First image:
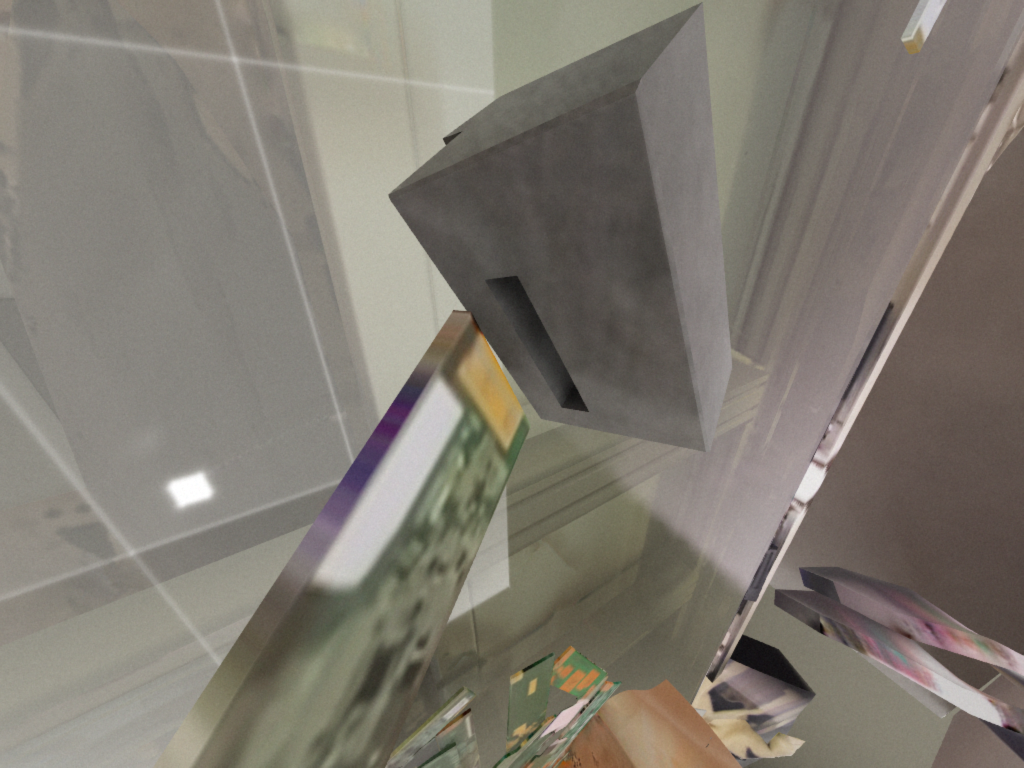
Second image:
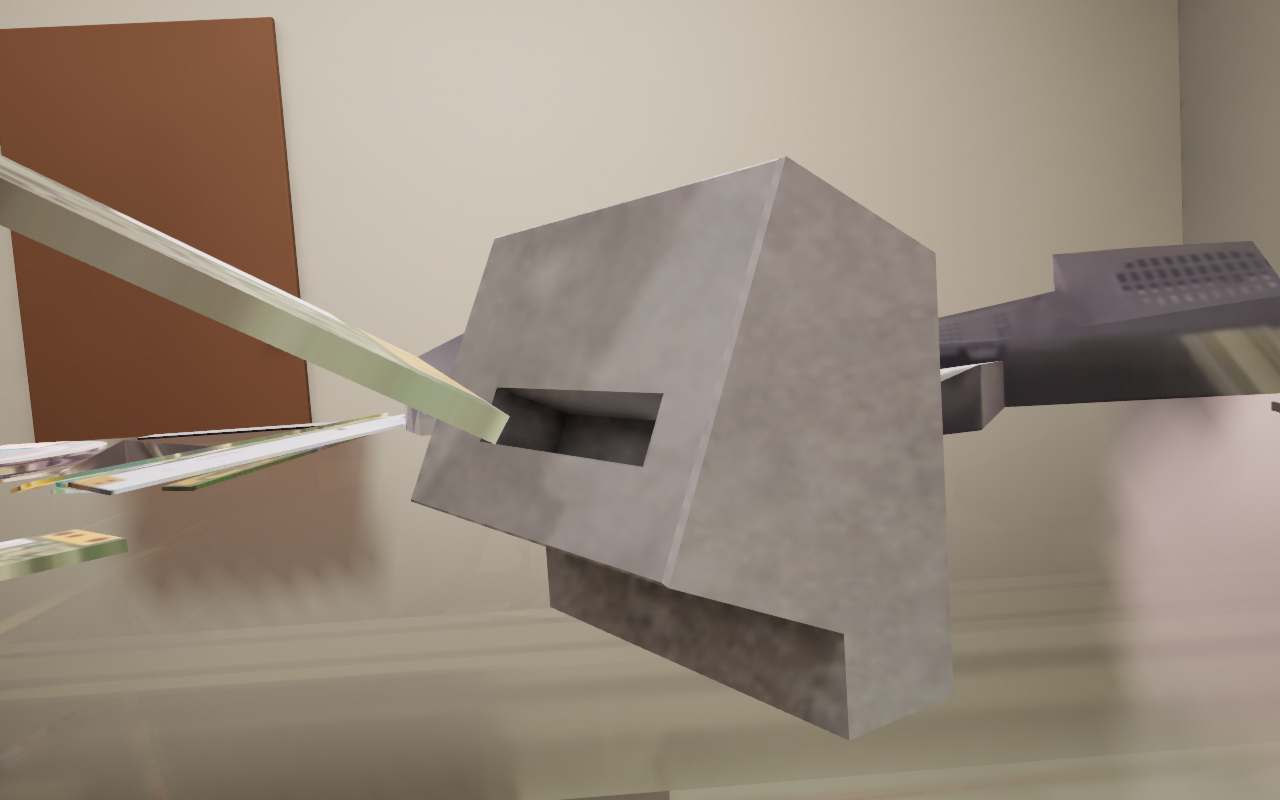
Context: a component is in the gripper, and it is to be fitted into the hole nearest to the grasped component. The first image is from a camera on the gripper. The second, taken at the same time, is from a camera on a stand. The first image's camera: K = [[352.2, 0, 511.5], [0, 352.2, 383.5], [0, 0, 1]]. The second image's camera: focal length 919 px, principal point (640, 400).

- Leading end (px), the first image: (500, 377)
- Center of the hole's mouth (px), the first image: (543, 354)
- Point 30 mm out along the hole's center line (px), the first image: (483, 457)
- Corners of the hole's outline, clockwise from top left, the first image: (484, 279), (517, 275), (589, 412), (561, 407)
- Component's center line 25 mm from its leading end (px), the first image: (447, 483)
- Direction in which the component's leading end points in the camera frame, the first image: [0.38, -0.80, 0.47]
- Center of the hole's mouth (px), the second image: (558, 420)
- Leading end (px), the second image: (446, 391)
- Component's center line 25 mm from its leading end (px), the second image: (274, 311)
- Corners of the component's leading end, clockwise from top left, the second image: (408, 350), (509, 416), (495, 444), (397, 372)
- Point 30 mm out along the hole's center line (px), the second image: (355, 348)
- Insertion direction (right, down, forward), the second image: [0.78, 0.31, 0.54]
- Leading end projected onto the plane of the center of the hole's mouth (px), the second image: (532, 421)
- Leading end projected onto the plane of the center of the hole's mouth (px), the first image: (529, 332)

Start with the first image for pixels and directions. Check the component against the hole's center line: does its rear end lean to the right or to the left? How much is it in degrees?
5° right

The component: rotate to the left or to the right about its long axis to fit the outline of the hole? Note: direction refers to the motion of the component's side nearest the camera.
Left

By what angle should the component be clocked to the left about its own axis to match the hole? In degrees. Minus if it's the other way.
12

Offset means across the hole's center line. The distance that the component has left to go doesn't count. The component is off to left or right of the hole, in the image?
Left

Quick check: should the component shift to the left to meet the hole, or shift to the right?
It should shift to the right.

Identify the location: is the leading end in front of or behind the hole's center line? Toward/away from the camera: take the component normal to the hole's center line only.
In front

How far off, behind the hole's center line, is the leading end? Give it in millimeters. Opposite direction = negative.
-5.0

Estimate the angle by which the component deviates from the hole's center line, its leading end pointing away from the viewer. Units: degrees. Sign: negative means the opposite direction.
2

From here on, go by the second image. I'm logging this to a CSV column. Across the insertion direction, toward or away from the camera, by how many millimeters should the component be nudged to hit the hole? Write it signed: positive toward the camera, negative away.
7.5
